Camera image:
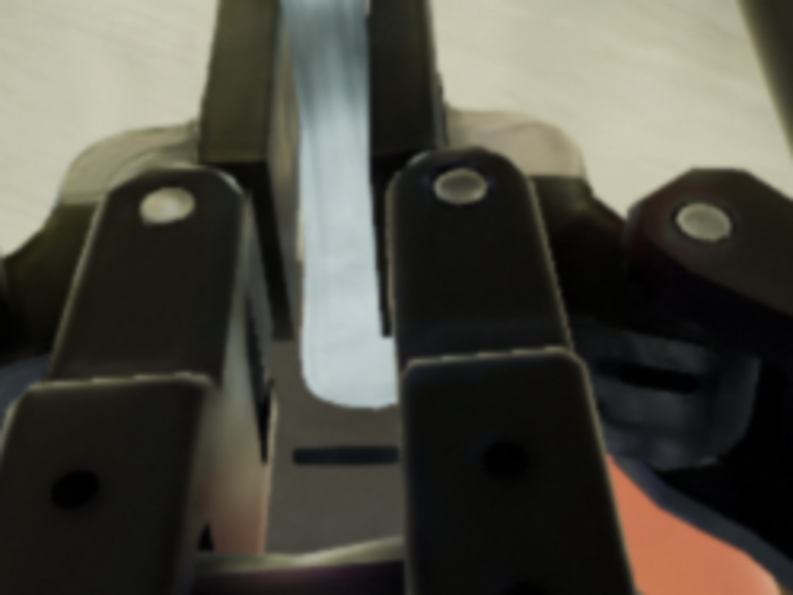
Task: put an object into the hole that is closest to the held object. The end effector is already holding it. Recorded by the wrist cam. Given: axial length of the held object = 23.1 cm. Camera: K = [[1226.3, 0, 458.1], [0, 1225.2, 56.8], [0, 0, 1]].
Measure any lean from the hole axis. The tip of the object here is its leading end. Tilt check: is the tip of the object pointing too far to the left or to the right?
right

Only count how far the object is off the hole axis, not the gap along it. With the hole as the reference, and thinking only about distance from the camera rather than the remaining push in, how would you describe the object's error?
Closer to the camera than the target

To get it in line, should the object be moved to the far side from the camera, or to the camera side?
To the far side from the camera, 7.5 mm.

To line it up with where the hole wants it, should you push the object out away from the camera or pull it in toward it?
Push out

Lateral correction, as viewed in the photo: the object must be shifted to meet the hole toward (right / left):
Left

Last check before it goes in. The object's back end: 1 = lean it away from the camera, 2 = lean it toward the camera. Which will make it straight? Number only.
1

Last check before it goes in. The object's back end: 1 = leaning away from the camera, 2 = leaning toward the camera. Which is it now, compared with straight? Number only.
2
